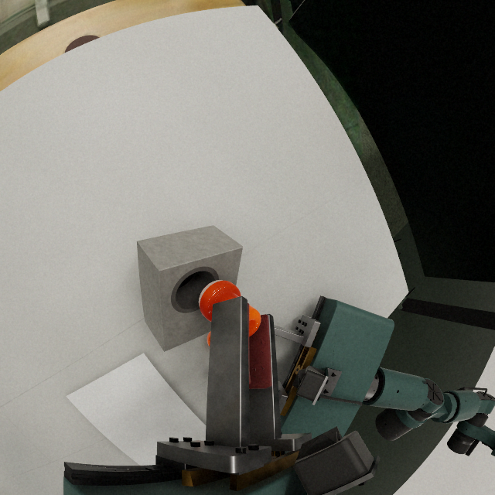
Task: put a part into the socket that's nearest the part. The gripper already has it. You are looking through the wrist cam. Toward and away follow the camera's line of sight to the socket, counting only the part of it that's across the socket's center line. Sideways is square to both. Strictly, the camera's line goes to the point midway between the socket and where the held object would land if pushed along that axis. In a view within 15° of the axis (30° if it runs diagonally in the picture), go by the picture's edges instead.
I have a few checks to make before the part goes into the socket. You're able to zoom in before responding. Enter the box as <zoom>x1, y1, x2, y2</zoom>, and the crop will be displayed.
<zoom>150, 230, 280, 360</zoom>
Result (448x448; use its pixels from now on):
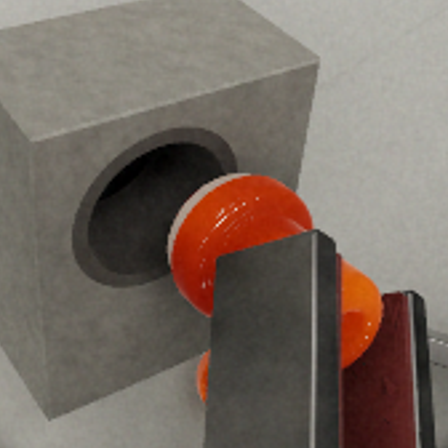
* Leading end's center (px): [219, 228]
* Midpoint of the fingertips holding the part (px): [326, 283]
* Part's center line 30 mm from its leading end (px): [324, 316]
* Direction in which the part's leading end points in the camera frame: [-0.62, -0.31, 0.72]
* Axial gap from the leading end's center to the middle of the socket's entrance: 4 mm
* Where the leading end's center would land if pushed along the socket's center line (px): [208, 216]
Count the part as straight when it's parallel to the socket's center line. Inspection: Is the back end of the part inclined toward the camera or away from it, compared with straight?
The back end is inclined 10.6° toward the camera.
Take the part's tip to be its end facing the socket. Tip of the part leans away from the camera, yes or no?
Yes
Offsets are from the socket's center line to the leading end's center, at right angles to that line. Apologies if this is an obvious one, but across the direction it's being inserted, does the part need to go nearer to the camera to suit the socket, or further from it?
nearer
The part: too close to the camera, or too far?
Too far
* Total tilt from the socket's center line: 10.9°
